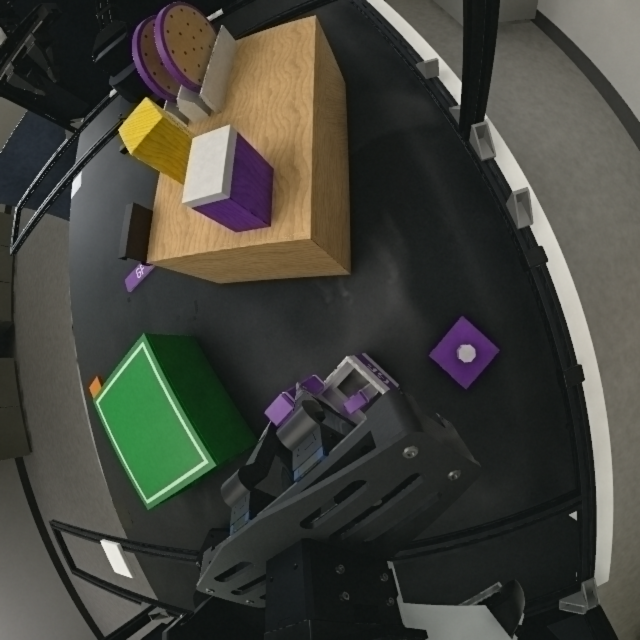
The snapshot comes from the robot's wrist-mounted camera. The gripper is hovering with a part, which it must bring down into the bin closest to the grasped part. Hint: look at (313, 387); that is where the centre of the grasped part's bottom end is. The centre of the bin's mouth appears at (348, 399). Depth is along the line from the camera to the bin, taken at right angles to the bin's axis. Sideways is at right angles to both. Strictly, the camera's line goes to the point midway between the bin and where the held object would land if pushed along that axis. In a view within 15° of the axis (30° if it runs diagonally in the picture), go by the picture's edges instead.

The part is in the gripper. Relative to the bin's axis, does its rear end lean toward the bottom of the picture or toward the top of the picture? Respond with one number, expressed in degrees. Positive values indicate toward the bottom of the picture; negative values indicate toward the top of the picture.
5
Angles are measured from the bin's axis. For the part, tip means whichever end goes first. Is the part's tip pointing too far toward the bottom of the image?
No
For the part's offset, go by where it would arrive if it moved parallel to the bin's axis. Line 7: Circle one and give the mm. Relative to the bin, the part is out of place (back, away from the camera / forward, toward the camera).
Back, away from the camera, 16 mm
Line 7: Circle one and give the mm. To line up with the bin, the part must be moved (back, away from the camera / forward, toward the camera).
Forward, toward the camera, 16 mm
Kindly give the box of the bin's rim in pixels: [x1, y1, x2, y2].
[312, 360, 387, 435]
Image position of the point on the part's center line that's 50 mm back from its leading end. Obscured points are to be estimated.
(288, 404)
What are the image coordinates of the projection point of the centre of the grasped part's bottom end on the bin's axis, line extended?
(344, 402)
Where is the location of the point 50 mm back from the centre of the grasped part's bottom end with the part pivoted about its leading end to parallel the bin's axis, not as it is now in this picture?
(288, 397)
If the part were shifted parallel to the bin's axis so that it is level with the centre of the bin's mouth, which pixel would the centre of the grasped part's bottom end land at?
(319, 385)
